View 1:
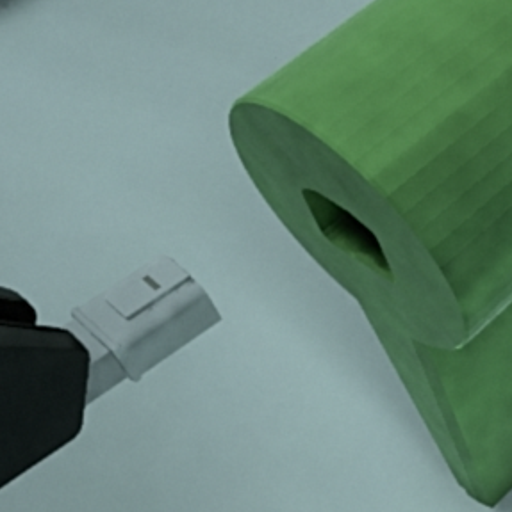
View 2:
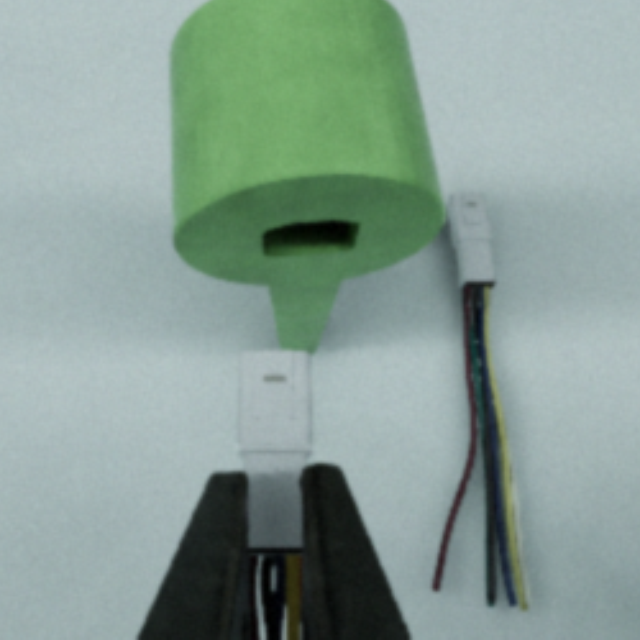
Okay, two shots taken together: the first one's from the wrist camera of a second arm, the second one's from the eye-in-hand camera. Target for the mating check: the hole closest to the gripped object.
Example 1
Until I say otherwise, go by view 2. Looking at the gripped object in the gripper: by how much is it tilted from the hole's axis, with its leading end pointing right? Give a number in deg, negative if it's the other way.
7.2

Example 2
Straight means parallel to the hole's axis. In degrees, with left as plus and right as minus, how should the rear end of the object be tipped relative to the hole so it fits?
-7.2°

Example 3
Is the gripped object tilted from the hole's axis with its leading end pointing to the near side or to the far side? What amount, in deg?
Far side, 0.9°

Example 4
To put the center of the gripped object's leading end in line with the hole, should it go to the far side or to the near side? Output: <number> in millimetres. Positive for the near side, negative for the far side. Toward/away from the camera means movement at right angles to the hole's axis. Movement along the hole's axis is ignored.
-3

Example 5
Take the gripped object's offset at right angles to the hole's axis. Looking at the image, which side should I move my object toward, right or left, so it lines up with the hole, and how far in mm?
Right, 7 mm

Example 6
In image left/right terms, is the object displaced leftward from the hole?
Yes

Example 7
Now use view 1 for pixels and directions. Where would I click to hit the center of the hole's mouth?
[346, 232]

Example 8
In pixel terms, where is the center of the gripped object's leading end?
[192, 283]

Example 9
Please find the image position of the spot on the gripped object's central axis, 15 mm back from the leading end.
[94, 347]

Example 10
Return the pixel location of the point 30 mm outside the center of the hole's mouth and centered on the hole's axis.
[179, 369]

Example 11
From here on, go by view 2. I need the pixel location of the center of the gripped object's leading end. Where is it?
[275, 355]

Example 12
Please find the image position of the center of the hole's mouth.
[310, 239]

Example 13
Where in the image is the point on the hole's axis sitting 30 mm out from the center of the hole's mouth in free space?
[331, 421]

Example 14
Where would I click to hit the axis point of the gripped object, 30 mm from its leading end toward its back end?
[266, 580]

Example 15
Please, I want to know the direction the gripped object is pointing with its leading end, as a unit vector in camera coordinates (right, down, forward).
[0.04, -0.88, 0.48]

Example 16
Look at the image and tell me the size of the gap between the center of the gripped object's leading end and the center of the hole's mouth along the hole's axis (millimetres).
20 mm

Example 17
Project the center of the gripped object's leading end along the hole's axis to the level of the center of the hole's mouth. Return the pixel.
[265, 235]

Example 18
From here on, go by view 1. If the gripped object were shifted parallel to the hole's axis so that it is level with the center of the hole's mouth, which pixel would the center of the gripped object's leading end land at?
[304, 195]

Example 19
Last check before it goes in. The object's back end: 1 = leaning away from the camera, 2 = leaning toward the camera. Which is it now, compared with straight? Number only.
1

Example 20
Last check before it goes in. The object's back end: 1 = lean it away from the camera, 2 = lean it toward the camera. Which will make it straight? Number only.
2

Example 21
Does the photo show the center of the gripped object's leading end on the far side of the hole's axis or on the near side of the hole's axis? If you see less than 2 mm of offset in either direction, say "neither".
Far side

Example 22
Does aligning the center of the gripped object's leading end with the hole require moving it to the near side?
Yes
